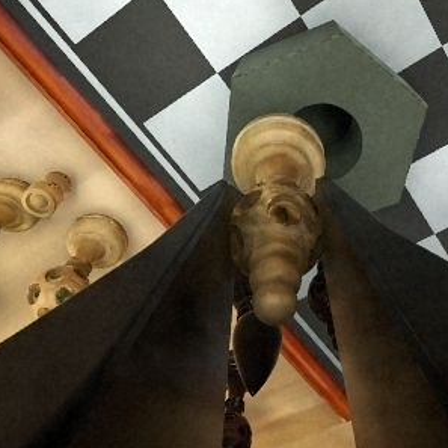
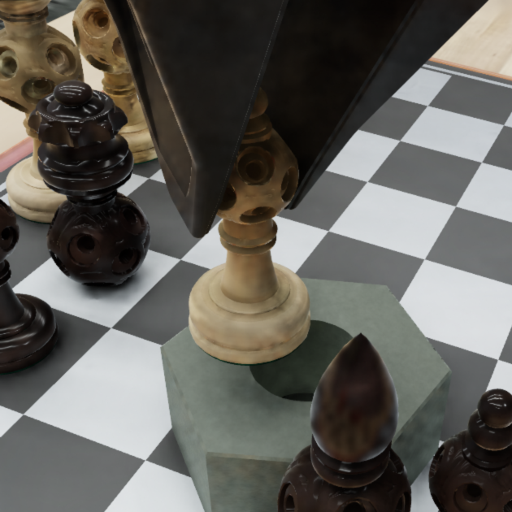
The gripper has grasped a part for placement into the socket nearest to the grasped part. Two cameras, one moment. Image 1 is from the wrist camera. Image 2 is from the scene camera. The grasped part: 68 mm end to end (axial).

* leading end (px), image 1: (279, 155)
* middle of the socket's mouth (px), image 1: (320, 144)
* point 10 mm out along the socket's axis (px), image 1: (322, 156)
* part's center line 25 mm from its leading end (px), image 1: (277, 195)
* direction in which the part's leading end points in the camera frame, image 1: [0.01, -0.43, 0.90]
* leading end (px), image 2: (251, 324)
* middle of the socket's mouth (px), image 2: (307, 358)
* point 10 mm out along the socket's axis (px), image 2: (308, 329)
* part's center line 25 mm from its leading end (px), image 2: (248, 240)
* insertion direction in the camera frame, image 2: [-0.10, 0.77, 0.63]
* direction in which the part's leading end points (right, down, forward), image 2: [-0.10, 0.77, 0.62]
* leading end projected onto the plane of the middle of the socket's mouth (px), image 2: (253, 371)
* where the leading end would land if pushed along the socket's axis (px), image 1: (280, 136)

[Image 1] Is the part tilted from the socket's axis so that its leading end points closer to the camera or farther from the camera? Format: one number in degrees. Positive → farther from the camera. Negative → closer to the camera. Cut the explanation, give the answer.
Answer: 0

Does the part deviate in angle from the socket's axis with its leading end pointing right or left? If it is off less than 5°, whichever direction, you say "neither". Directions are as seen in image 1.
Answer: neither

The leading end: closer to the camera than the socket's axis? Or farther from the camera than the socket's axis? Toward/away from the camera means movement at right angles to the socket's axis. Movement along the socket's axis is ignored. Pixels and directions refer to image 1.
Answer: closer

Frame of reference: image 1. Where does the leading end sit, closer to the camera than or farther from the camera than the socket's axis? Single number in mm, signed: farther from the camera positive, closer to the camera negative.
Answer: -3.9

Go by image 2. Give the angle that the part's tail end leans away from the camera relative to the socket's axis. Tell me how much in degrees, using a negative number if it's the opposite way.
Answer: 0

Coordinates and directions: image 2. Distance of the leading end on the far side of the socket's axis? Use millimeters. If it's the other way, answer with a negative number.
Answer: -4.1
